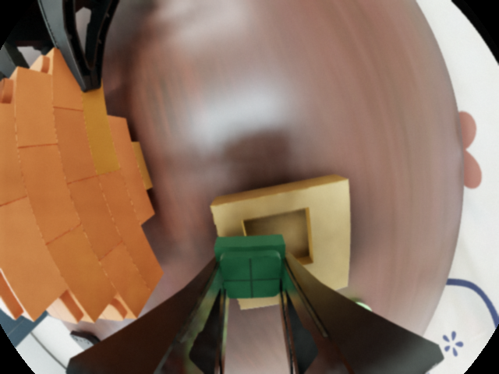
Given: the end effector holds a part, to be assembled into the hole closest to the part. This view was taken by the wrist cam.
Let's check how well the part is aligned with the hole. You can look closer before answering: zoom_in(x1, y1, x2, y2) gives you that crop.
zoom_in(150, 140, 370, 360)
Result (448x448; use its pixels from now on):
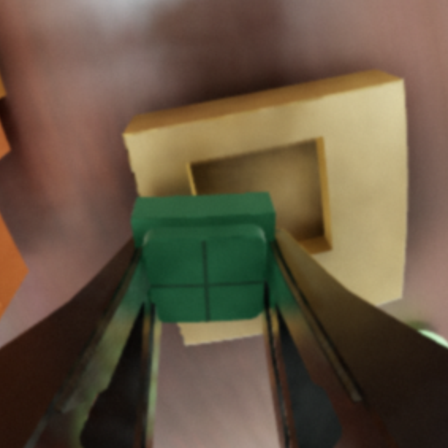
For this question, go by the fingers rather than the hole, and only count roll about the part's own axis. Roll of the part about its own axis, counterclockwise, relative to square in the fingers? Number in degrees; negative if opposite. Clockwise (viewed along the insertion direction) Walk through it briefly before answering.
Across its leading end, its midline runs from [143, 249] to [267, 244]
Square in the fingers, that would run from [143, 249] to [267, 243]
So it's rolled about 1° clockwise
Answer: -1
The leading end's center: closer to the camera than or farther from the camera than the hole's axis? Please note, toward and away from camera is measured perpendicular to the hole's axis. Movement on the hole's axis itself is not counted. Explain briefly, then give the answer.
Leading end at [205, 248], hole at [265, 211]
Gap along the axis ≈ 10.8 mm
Pushed straight in, it lands at [204, 226]
Its miss has a component of 4.6 px farther from the camera
Scale that way ≈ 3.12 px/mm
Offset = 4.6 / 3.12 = 1.5 mm
Answer: farther
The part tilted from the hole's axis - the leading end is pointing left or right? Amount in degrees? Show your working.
Leading end at [205, 248]
10 mm back along its center line: [205, 273]
If it were straight, that would be at [205, 271]
The difference has a component of 0.4 px left
At about 4.33 px/mm, that's 0.4 / 4.33 = 0.1 mm
Its back end leans asin(0.1 / 10) = 1° that way, so its leading end points right
Answer: right, 1 degree
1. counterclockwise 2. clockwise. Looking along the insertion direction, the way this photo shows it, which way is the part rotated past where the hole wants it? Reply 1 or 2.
2
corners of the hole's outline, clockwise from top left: [185, 163], [323, 136], [332, 250], [211, 274]
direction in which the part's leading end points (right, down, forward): [-0.01, -0.27, 0.96]
